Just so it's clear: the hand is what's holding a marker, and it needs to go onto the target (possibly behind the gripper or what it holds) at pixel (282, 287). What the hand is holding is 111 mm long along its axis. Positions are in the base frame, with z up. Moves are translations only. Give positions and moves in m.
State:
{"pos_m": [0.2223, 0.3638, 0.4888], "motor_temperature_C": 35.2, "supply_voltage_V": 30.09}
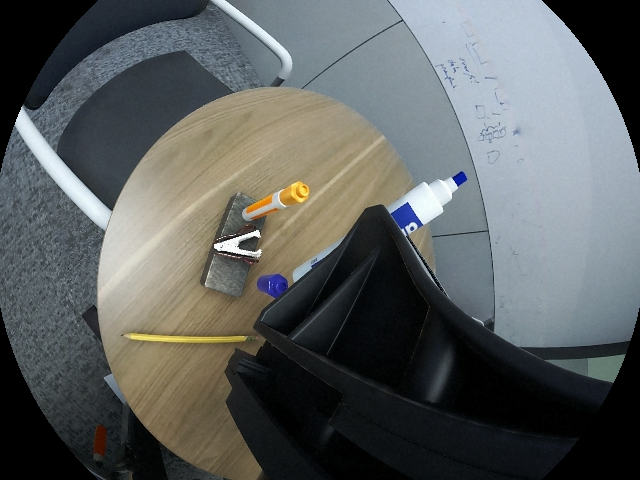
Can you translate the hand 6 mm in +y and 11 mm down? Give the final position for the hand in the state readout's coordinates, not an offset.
[0.2223, 0.3698, 0.4778]
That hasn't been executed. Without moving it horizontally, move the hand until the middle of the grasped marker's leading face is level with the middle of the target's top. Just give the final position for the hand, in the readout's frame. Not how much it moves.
[0.2223, 0.3638, 0.4583]
